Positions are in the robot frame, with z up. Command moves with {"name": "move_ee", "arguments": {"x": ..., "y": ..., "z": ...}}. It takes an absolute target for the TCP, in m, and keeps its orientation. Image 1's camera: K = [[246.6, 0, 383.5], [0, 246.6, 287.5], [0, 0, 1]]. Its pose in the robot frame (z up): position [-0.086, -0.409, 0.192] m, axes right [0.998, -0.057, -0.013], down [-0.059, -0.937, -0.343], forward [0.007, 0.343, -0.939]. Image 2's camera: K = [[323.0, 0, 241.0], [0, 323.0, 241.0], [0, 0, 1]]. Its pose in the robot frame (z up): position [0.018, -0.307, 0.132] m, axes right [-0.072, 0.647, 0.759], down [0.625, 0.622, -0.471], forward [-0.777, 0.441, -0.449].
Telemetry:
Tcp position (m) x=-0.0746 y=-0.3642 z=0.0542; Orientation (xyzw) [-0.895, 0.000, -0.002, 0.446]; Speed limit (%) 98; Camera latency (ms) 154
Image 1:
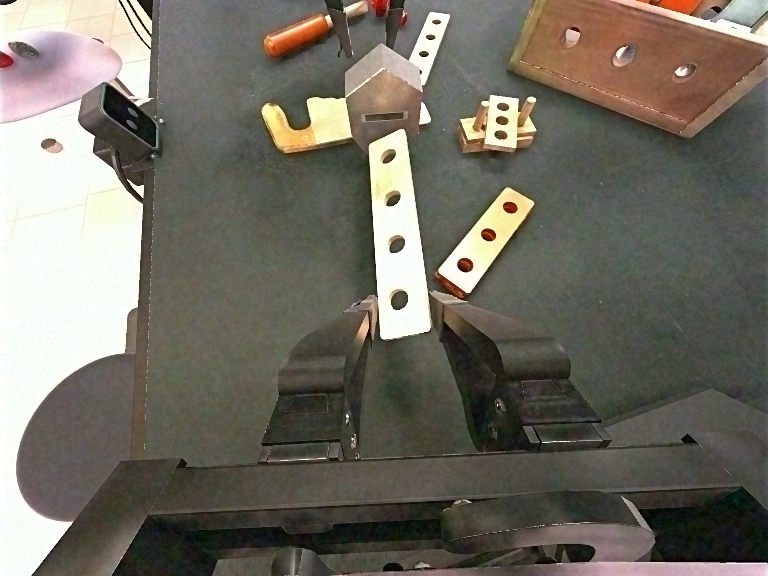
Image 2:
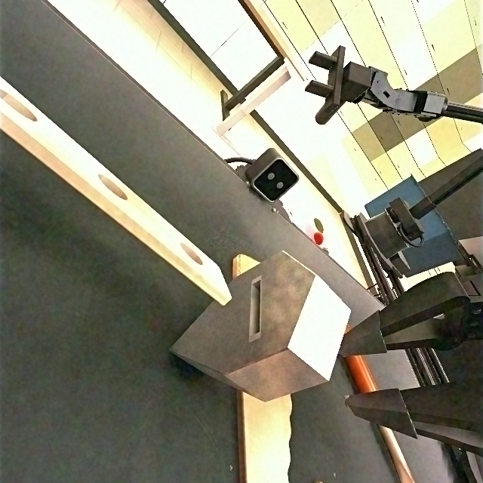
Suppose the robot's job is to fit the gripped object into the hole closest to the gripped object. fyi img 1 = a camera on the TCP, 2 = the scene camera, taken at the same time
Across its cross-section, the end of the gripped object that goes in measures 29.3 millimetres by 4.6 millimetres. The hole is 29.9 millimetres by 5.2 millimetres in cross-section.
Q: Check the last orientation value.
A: [-0.895, 0.000, -0.002, 0.446]

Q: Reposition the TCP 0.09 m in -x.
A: {"name": "move_ee", "arguments": {"x": -0.1646, "y": -0.3642, "z": 0.0542}}

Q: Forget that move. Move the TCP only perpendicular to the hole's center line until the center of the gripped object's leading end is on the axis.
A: {"name": "move_ee", "arguments": {"x": -0.0750, "y": -0.3642, "z": 0.0573}}
